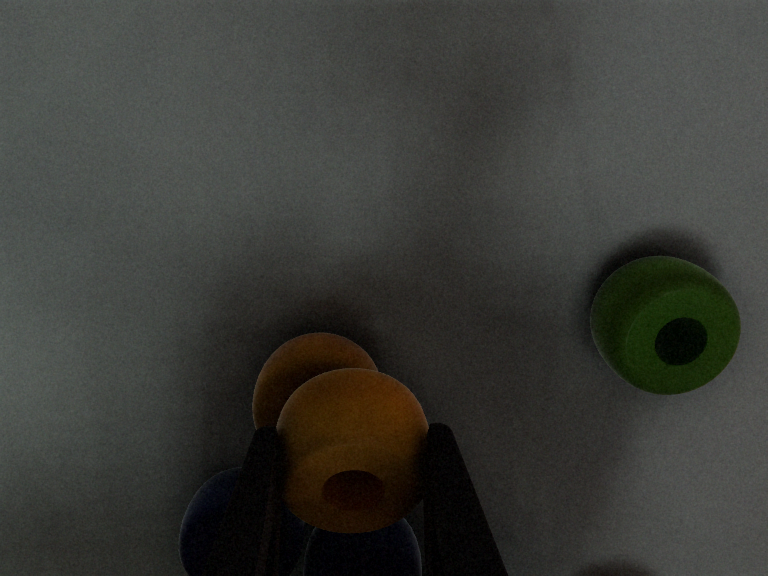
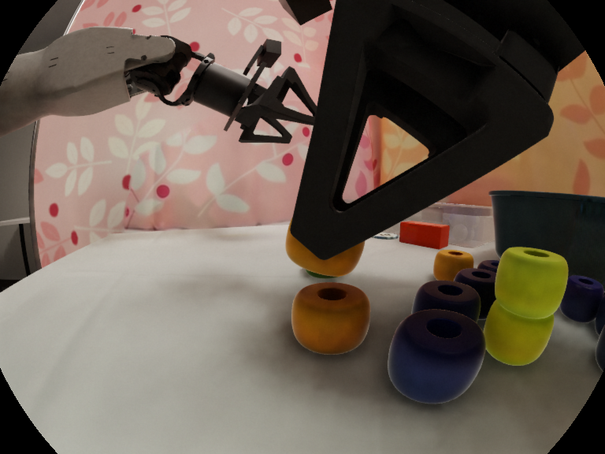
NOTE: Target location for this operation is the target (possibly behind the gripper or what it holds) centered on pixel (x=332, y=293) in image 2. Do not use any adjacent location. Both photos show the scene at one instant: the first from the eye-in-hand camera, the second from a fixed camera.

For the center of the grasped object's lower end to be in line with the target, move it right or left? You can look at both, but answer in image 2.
Right
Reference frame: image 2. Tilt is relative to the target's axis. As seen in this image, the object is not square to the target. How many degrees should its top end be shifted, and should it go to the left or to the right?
15 degrees, to the left
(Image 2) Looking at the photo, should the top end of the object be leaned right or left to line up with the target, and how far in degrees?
Left, 15°
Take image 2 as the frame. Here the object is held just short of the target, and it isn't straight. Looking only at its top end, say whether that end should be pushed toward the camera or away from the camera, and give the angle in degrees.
Away from the camera, 2°
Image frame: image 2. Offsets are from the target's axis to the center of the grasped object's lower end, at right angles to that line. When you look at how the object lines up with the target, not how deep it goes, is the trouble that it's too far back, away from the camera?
Yes
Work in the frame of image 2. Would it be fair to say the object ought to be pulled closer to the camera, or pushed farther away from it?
pulled
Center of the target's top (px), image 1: (316, 422)
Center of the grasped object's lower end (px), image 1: (352, 413)
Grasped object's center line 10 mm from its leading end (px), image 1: (352, 453)
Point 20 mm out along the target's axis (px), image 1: (309, 480)
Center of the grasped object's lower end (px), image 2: (318, 263)
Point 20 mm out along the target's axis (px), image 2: (334, 237)
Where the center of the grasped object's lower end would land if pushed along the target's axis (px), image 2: (318, 284)
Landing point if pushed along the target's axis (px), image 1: (352, 392)
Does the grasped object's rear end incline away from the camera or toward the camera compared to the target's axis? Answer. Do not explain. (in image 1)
Away
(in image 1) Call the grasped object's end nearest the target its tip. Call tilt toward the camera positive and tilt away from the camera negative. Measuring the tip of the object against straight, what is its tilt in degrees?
+15°
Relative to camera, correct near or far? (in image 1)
Far
